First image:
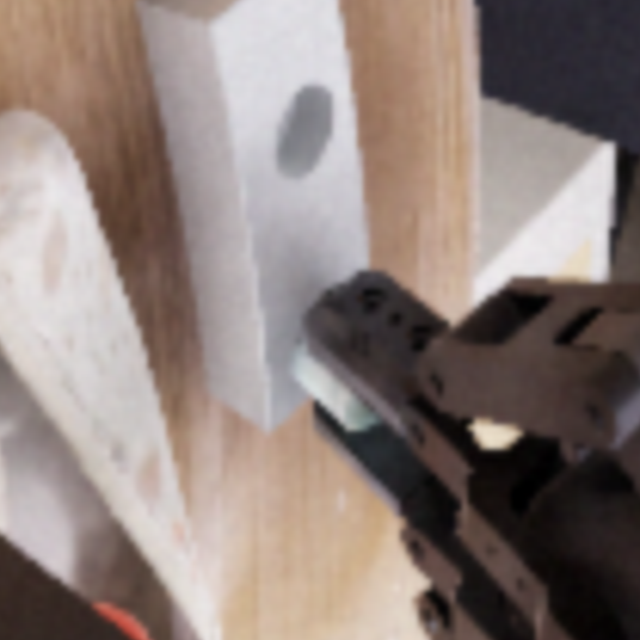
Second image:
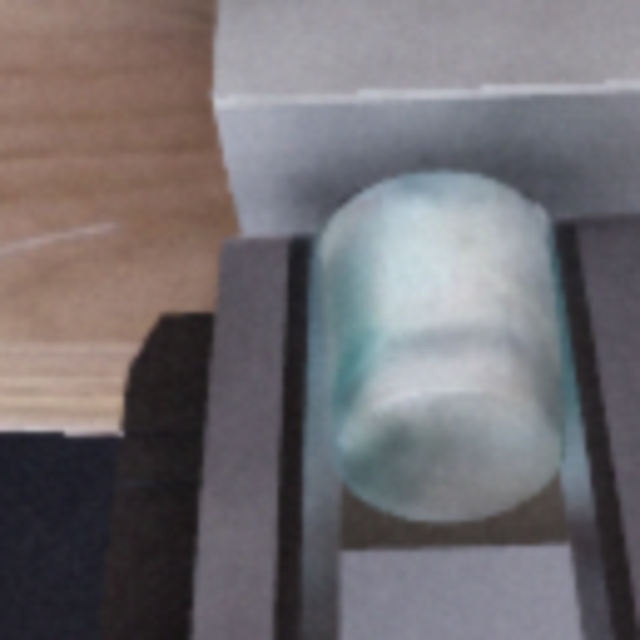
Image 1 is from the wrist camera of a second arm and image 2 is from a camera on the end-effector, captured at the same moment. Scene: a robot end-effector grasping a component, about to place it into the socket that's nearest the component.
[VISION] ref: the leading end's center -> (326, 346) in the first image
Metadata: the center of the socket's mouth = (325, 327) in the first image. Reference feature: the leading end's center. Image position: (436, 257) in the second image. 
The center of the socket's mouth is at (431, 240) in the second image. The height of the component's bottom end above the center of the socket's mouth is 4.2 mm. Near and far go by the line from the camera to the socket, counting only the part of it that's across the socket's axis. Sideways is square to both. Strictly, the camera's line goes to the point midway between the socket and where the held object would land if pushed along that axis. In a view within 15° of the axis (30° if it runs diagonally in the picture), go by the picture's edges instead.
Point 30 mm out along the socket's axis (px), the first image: (421, 383)
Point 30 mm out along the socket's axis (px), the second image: (453, 589)
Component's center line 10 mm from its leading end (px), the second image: (443, 354)
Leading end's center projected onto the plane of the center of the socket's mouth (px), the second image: (433, 212)
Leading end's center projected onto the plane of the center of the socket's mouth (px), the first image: (313, 339)

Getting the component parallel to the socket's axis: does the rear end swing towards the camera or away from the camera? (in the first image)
Away

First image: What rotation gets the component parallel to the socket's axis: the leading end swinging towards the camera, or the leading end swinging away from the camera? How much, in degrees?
8 deg towards

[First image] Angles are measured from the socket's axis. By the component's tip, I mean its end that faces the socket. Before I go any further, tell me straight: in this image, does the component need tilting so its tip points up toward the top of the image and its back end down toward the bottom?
No

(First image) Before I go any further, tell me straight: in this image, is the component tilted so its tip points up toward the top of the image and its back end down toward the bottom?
Yes

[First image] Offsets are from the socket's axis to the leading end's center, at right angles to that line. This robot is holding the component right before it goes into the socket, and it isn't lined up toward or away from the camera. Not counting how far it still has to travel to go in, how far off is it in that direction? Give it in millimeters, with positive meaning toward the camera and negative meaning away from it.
+2.8 mm

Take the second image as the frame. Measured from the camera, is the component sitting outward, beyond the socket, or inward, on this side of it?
Inward

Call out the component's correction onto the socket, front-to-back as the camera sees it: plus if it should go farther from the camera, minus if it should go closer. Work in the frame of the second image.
+4.4 mm

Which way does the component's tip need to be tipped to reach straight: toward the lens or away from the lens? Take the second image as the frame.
Toward the lens, by 14°.

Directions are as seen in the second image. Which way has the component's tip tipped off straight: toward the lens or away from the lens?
Away from the lens, by 14°.
